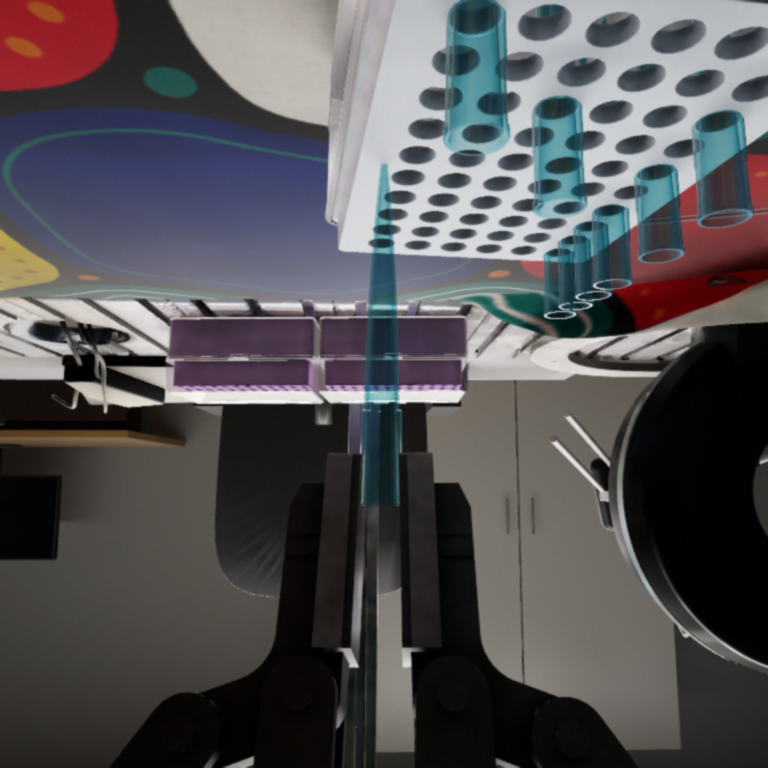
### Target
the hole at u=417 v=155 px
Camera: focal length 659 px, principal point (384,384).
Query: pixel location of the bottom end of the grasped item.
(384,164)
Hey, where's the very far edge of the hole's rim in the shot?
(417,164)
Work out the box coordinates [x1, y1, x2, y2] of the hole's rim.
[399, 146, 435, 164]
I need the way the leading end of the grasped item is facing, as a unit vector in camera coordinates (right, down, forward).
[0.01, -0.99, 0.10]
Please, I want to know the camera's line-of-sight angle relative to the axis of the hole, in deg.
63°
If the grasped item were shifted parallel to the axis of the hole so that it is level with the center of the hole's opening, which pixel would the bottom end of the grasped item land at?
(384,163)
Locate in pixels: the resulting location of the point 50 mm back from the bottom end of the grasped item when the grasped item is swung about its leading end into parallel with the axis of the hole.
(384,399)
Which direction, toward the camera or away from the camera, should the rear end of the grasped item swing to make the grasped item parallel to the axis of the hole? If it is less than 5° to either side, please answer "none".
none
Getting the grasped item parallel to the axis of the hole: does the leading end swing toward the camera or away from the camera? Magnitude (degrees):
Away, 2°
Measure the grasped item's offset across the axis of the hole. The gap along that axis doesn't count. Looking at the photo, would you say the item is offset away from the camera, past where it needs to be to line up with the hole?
Yes
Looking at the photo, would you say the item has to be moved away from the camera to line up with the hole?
No
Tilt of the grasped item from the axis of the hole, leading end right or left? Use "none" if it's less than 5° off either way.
none
